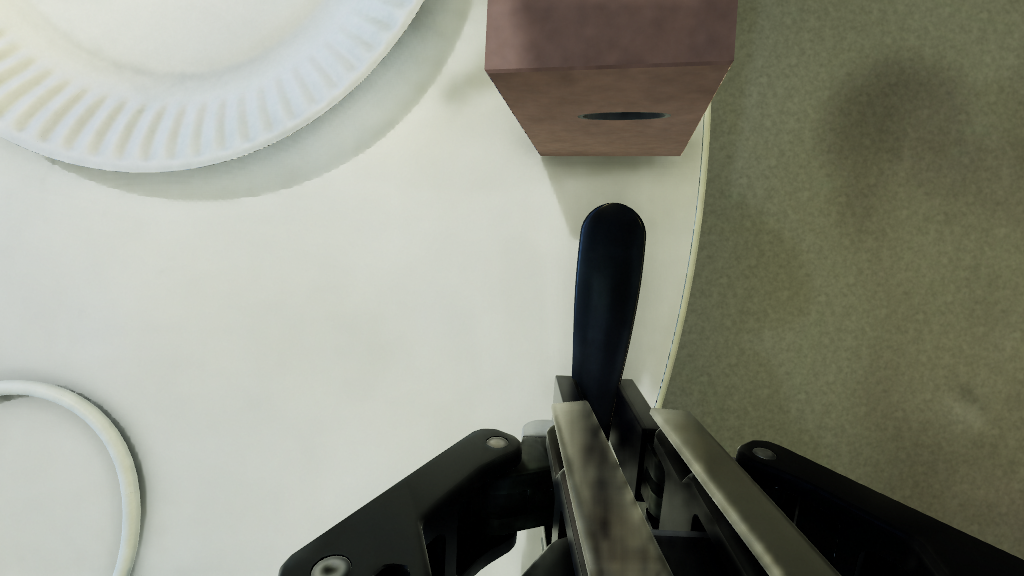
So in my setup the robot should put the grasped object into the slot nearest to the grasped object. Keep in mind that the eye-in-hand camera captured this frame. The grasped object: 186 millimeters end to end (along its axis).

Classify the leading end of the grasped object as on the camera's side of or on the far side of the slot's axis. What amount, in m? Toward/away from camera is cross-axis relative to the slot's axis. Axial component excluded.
0.0106 m to the far side
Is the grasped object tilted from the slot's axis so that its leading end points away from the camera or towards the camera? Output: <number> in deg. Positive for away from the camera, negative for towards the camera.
-9.5
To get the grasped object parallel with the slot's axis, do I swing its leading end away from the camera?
yes
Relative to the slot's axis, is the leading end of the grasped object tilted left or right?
right
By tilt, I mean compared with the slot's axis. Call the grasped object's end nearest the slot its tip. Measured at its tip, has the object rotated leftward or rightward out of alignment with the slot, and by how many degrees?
Rightward, 2.7°
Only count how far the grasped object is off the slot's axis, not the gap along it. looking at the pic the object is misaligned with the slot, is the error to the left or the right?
to the left
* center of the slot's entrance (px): [623, 116]
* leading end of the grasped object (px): [615, 202]
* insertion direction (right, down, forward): [0.05, -1.00, -0.04]
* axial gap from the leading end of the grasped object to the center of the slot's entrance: 0.0226 m
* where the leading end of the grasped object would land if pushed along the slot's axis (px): [619, 127]
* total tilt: 9.9°
